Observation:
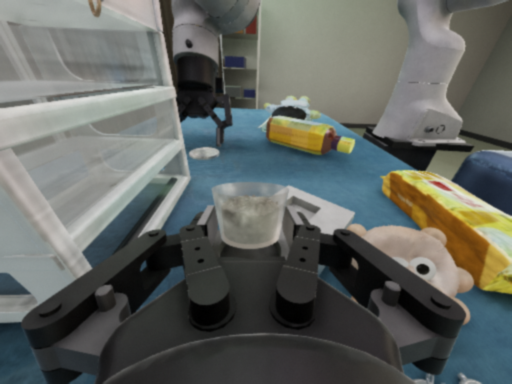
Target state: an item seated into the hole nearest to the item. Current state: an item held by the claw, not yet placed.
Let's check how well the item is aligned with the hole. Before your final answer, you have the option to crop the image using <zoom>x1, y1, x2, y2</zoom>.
<zoom>160, 140, 320, 300</zoom>
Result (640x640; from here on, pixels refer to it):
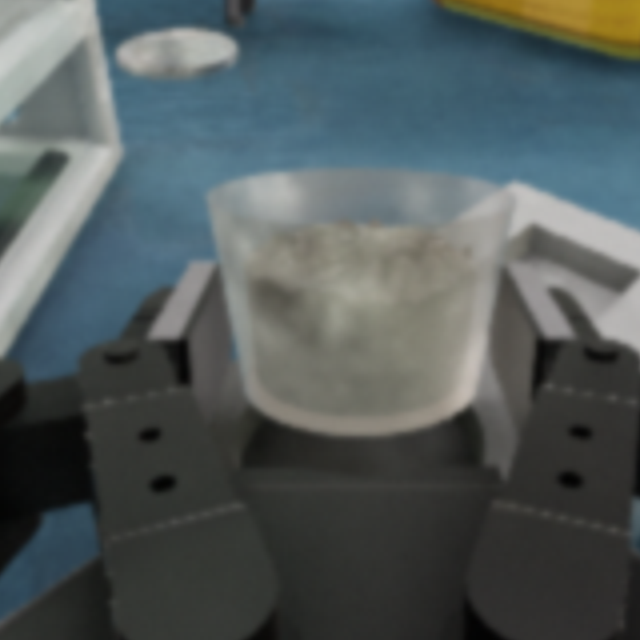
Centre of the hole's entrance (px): [360, 435]
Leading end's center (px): [360, 384]
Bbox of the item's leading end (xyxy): [244, 341, 476, 441]
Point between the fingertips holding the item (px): [361, 313]
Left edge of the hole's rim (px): [235, 432]
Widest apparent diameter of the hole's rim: 251 px
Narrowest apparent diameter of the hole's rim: 195 px
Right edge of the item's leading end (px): [475, 384]
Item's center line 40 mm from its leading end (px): [362, 193]
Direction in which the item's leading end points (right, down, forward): [-0.01, 0.98, 0.21]
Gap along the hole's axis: 8.3 mm
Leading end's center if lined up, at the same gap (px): [361, 406]
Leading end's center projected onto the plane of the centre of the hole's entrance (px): [360, 412]

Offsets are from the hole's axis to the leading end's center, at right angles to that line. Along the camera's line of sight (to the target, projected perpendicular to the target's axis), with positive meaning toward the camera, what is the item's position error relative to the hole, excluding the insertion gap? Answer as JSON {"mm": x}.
{"mm": -6.2}

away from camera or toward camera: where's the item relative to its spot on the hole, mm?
away from camera, 6.2 mm

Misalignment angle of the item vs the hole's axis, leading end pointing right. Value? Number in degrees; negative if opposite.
1

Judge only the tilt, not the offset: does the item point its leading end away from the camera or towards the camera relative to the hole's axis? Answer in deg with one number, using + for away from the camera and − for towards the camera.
-20

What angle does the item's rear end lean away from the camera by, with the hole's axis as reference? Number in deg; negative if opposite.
20
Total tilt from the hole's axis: 20 degrees
